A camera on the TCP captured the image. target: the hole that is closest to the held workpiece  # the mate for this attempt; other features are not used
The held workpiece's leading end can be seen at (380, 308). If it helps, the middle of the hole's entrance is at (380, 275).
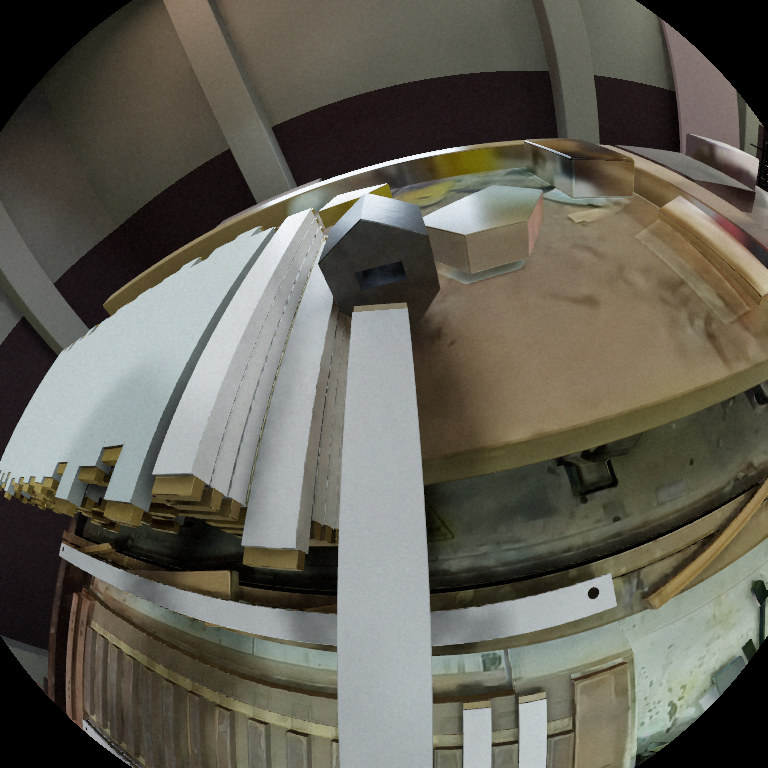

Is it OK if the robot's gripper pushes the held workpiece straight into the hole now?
Not yet. Swing the held workpiece's rear end 4° toward the camera, pivoting on its leading end. Roll it 11° counterclockwise, as seen from its rear end. Then slide it straight in.
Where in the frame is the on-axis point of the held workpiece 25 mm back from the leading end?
(381, 350)
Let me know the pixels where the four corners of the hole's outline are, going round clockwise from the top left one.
(354, 273), (401, 260), (407, 279), (361, 290)
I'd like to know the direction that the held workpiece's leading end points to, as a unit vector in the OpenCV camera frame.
[-0.01, -0.80, 0.60]
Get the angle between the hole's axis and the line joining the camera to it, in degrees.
30°
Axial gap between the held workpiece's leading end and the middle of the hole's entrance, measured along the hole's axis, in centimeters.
2.8 cm
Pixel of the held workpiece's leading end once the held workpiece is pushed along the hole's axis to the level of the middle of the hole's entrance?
(380, 276)
